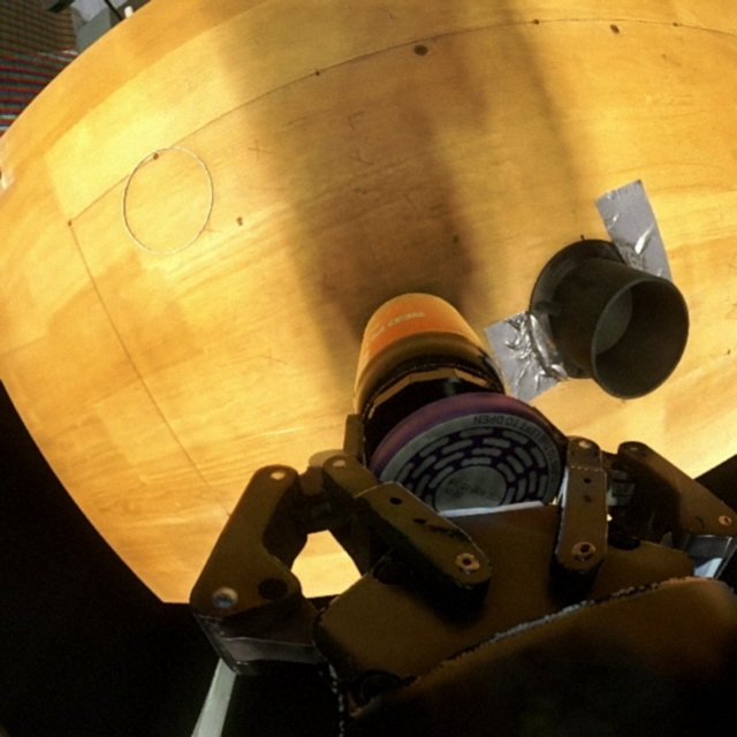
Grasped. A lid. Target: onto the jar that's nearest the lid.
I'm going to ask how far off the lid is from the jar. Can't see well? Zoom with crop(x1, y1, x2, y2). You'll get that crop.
crop(340, 310, 630, 600)
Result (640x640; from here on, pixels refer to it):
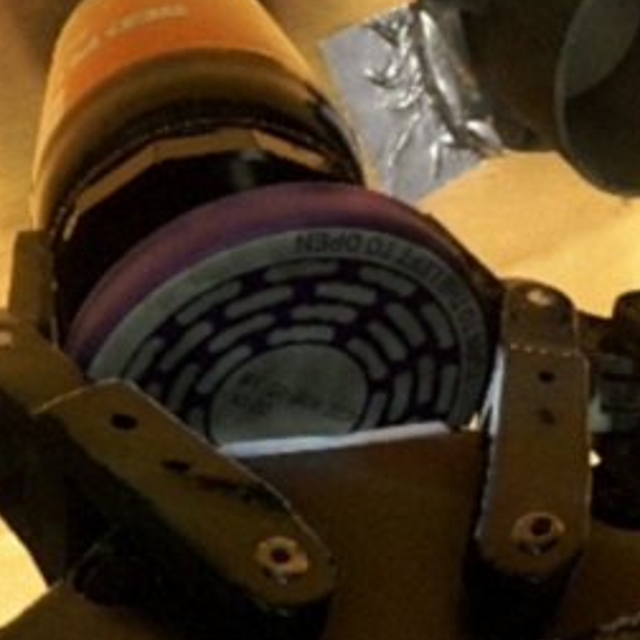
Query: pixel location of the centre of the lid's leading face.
(277, 377)
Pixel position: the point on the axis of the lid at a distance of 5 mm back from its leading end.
(285, 398)
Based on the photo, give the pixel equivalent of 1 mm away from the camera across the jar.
4.7
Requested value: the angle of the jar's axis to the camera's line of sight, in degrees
35 degrees
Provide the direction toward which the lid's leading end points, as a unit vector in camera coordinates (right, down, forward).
[-0.01, -0.37, 0.93]
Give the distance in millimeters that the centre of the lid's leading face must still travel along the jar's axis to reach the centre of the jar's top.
19 mm
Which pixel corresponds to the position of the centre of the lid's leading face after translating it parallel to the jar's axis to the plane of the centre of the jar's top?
(259, 309)
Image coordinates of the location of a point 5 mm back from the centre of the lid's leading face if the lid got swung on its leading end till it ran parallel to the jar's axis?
(283, 398)
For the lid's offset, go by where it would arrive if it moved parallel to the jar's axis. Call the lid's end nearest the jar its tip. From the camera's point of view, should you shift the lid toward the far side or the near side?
The near side
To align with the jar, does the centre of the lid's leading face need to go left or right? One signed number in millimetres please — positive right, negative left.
-6
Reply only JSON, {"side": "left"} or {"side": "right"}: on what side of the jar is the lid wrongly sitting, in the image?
{"side": "right"}
